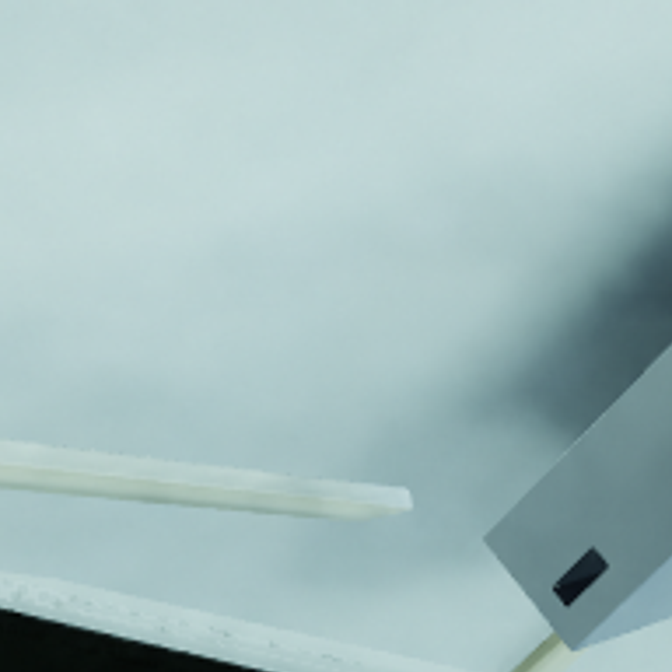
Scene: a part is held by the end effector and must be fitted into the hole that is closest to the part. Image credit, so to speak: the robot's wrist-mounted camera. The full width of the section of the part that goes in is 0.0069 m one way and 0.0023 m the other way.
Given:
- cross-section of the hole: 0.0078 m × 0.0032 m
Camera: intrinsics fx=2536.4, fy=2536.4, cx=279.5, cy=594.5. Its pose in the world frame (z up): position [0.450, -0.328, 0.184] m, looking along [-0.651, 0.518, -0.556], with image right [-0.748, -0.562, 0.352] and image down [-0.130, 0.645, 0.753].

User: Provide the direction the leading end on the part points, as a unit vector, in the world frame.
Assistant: [-0.94, 0.19, -0.29]

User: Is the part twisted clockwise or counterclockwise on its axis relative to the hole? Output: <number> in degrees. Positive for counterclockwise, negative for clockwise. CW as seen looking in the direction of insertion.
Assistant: -27

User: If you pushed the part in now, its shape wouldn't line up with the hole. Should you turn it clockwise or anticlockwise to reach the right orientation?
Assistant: Turn it anticlockwise.

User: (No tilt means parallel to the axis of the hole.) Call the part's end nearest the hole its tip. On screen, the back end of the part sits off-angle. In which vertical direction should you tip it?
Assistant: Down

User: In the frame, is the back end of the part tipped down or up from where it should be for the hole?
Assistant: up

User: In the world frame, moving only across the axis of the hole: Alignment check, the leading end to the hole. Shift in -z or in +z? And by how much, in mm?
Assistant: +z, 10 mm

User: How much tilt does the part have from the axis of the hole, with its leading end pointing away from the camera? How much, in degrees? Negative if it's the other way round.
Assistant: 8

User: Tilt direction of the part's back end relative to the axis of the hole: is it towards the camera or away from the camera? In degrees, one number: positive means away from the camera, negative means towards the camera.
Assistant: -8

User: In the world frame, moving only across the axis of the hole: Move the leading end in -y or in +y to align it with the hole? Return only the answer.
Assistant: +y
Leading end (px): (383, 505)
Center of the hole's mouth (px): (580, 577)
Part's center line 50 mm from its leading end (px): (117, 474)
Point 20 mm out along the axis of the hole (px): (493, 603)
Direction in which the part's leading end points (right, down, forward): [0.50, 0.02, 0.87]
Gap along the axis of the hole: 40 mm
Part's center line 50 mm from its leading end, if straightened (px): (76, 574)
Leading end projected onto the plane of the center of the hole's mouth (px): (569, 463)
